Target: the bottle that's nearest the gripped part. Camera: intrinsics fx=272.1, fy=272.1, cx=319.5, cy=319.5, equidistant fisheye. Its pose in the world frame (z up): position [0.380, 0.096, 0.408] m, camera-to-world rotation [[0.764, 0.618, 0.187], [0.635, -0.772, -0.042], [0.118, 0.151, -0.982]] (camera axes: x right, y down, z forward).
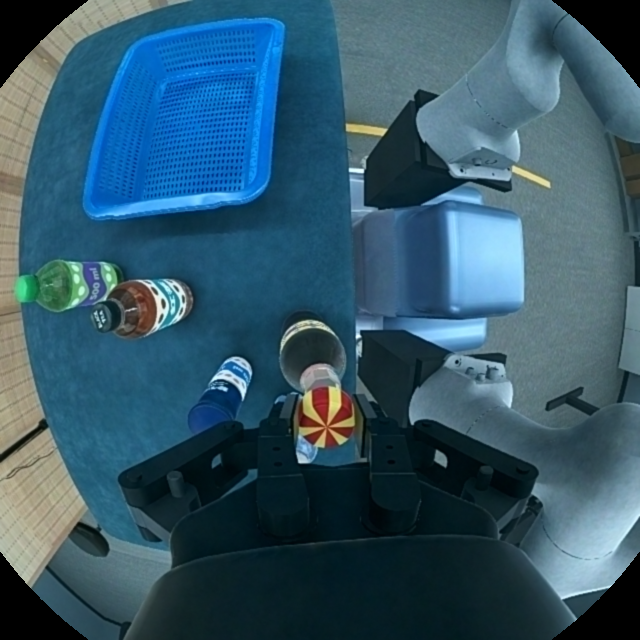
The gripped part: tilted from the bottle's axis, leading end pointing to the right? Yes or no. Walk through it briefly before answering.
Leading end at [325, 410]
10 mm back along its center line: [326, 419]
If it were straight, that would be at [328, 418]
The difference has a component of 2.2 px to the left
At about 1.84 px/mm, that's 2.2 / 1.84 = 1.2 mm
Its rear end leans asin(1.2 / 10) = 7° that way, so its leading end points to the right
Final answer: Yes
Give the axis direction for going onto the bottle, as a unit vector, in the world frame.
[0.00, 0.00, -1.00]
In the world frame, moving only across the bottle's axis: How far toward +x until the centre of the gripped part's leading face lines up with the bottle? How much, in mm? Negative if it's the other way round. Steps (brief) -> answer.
Move to the right ≈ 1.9 mm, along [0.57, 0.82, 0.00]
Move away from the viewer ≈ 2.6 mm, along [0.82, -0.57, 0.00]
x: 1.9 × 0.57 + 2.6 × 0.82 = 3.2 mm
Final answer: 3.2
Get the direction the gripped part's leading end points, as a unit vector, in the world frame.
[0.06, 0.10, -0.99]
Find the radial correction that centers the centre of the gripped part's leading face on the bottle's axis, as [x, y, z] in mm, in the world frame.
[3.2, 0.1, 0.0]
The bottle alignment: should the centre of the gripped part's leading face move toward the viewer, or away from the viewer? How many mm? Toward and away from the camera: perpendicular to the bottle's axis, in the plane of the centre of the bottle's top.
Away, 2.6 mm
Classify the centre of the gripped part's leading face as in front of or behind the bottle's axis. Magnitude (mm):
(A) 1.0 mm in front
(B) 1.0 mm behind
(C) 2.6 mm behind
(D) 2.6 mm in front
D
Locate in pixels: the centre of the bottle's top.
[323, 393]
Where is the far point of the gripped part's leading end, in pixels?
[332, 431]
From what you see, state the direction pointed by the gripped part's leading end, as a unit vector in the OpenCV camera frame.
[-0.01, -0.19, 0.98]
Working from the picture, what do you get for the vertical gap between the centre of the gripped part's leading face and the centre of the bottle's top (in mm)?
28.8 mm
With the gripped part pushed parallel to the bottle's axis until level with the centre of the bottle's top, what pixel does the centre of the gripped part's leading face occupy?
[320, 390]
